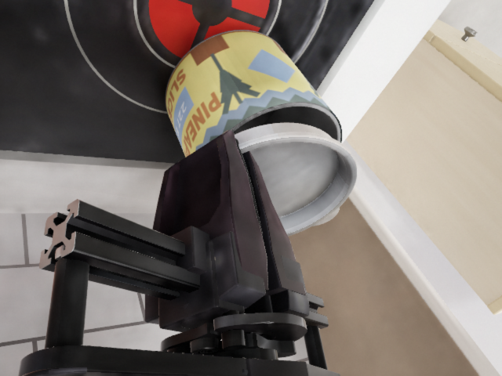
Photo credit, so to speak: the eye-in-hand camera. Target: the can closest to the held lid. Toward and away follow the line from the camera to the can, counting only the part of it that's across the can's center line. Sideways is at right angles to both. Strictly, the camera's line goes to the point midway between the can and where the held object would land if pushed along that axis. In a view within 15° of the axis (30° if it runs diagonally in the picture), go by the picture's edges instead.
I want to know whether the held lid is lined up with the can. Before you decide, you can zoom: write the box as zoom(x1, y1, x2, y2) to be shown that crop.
zoom(110, 20, 380, 290)
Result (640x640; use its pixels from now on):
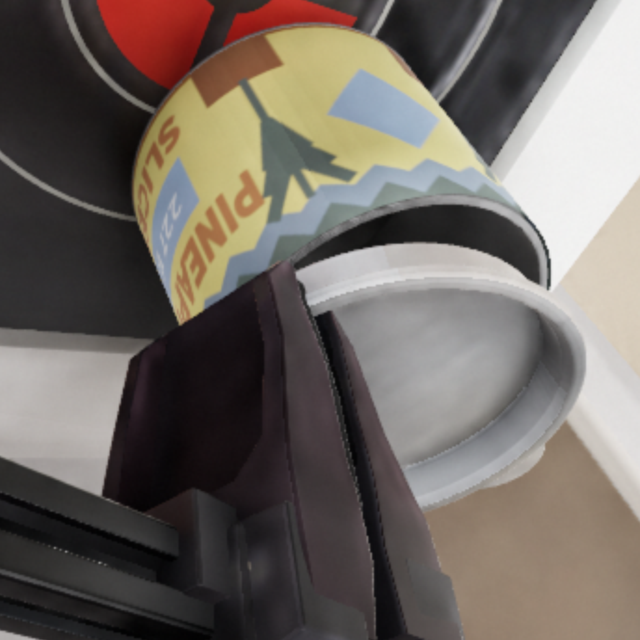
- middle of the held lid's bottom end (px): (371, 374)
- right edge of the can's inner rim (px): (538, 258)
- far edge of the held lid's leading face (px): (419, 455)
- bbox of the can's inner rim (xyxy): [225, 205, 540, 457]
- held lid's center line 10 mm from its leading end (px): (386, 424)
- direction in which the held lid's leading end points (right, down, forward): [-0.21, -0.79, 0.58]
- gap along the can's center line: 8.8 mm
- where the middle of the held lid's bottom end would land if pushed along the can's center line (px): (350, 337)
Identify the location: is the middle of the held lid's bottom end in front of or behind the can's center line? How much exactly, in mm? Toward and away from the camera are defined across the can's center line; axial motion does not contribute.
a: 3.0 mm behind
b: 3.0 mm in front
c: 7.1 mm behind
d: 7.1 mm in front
d
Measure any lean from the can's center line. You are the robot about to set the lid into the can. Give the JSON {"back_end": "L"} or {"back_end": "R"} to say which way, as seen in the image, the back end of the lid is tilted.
{"back_end": "L"}
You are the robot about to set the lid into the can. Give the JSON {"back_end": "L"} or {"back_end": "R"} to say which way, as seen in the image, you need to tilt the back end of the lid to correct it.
{"back_end": "R"}
